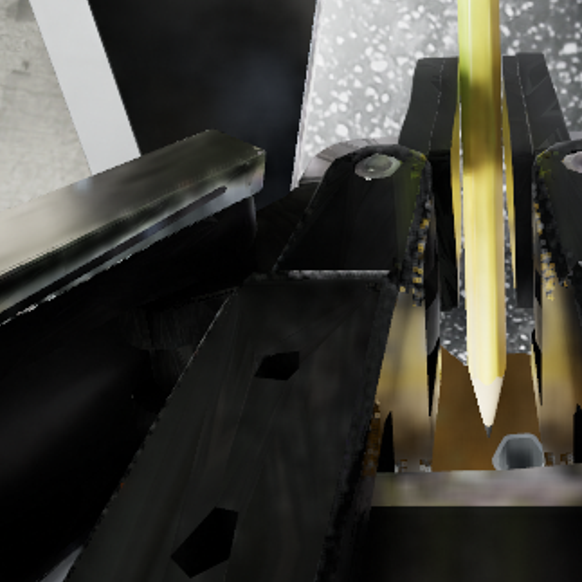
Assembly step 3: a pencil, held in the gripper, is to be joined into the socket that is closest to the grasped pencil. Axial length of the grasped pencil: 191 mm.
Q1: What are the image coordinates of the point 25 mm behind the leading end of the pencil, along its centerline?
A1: (486, 324)

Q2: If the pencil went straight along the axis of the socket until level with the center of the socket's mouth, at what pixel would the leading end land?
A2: (489, 444)

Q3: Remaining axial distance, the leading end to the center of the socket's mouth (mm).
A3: 1.8 mm

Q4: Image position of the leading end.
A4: (488, 436)

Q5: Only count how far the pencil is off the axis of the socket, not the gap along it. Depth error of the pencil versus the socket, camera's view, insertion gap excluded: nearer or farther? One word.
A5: farther

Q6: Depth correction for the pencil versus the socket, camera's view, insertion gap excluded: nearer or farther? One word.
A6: nearer

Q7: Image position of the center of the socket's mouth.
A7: (520, 459)

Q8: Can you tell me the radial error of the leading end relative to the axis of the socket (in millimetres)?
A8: 6.9
